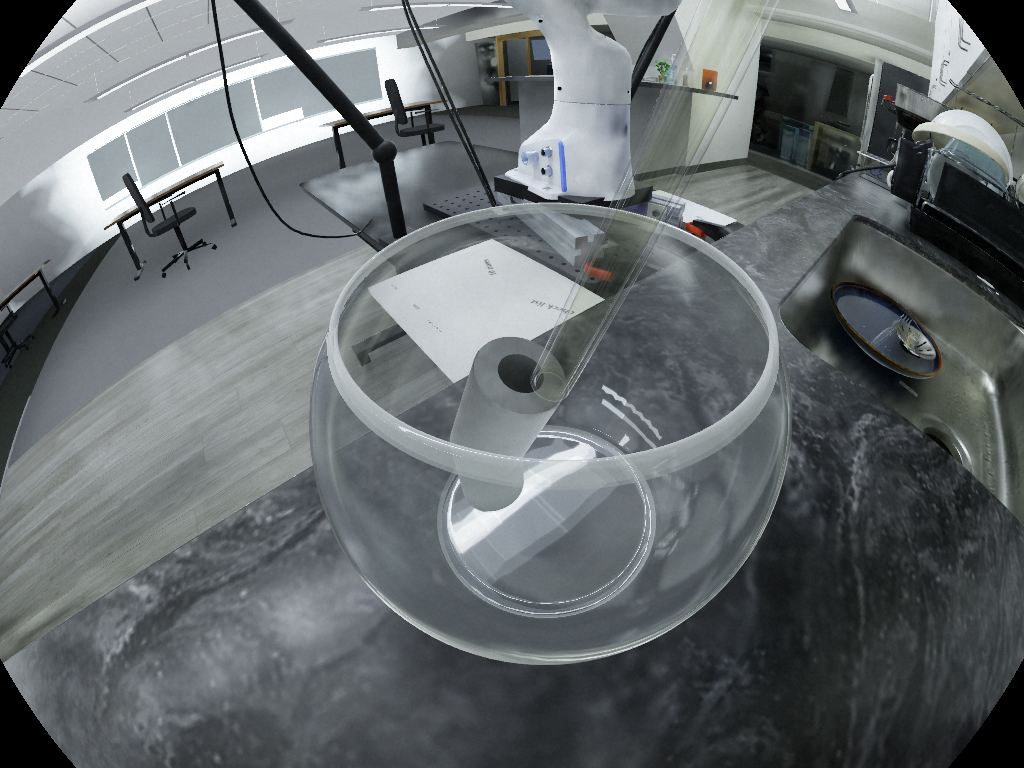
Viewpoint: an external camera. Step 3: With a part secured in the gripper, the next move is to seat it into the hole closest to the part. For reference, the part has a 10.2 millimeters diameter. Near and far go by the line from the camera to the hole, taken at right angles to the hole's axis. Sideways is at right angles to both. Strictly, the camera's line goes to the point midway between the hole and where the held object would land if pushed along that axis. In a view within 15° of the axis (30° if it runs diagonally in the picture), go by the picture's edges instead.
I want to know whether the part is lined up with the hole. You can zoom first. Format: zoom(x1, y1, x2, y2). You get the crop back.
zoom(440, 280, 630, 470)
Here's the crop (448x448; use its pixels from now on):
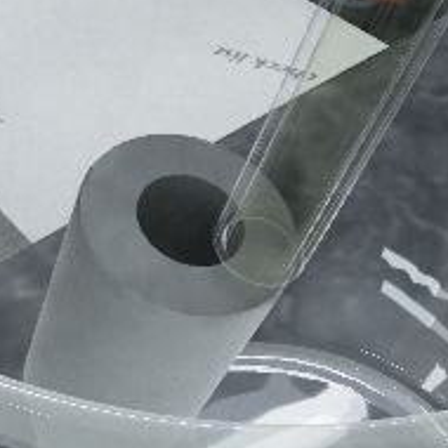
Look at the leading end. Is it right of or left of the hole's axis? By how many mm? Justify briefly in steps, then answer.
Leading end at (258, 248), hole at (191, 219)
Gap along the axis ≈ 1.2 mm
Pushed straight in, it lands at (255, 254)
Its miss has a component of 72.9 px right
Scale that way ≈ 9.4 px/mm
Offset = 72.9 / 9.4 = 7.8 mm
=> Right, 7.8 mm
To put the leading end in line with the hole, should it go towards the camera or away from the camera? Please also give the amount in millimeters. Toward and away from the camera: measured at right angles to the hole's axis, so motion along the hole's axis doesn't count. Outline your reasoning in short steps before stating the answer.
Leading end at (258, 248), hole at (191, 219)
Gap along the axis ≈ 1.2 mm
Pushed straight in, it lands at (255, 254)
Its miss has a component of 0.2 px towards the camera
Scale that way ≈ 7.11 px/mm
Offset = 0.2 / 7.11 = 0.0 mm
=> 0.0 mm
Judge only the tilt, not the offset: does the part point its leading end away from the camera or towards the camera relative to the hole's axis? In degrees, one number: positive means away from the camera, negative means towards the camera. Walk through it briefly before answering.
Leading end at (258, 248)
20 mm back along its center line: (328, 116)
If it were straight, that would be at (334, 122)
The difference has a component of 3.2 px away from the camera
At about 7.05 px/mm, that's 3.2 / 7.05 = 0.5 mm
Its back end leans asin(0.5 / 20) = 1° that way, so its leading end points towards the camera
=> -1
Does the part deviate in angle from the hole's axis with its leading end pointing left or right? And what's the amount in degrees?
Right, 2°
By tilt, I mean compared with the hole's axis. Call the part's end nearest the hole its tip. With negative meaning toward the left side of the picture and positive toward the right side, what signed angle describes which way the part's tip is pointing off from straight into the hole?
+2°
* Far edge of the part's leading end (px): (274, 217)
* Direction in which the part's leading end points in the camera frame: [-0.25, 0.60, 0.76]
